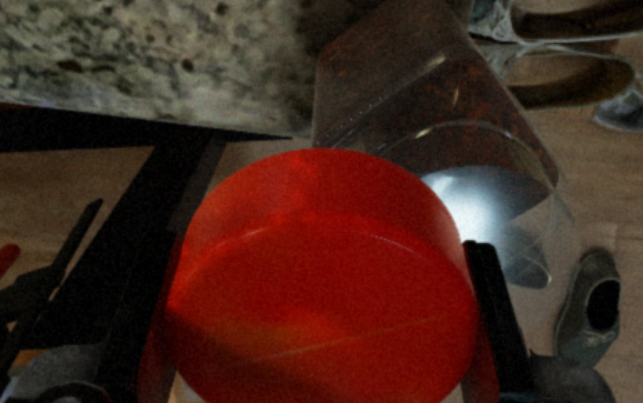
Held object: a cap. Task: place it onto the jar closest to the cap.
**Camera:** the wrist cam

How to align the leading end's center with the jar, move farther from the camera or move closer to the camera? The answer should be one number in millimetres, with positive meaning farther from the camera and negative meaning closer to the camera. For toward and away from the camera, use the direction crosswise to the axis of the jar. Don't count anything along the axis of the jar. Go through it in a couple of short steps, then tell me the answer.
Leading end at (322, 265), jar at (466, 266)
Gap along the axis ≈ 11.5 mm
Pushed straight on, it lands at (323, 235)
Its miss has a component of 48.3 px closer to the camera
Scale that way ≈ 3.81 px/mm
Offset = 48.3 / 3.81 = 12.7 mm
Answer: 12.7
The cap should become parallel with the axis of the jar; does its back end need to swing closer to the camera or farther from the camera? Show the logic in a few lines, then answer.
Leading end at (322, 265)
20 mm back along its center line: (319, 337)
If it were straight, that would be at (319, 329)
The difference has a component of 8.2 px farther from the camera
At about 4.51 px/mm, that's 8.2 / 4.51 = 1.8 mm
Its back end leans asin(1.8 / 20) = 5° that way, so its leading end points closer to the camera
Answer: closer
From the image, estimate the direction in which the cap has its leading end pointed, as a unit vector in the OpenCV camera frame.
[0.00, -0.54, 0.84]
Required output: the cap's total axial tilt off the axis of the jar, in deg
5
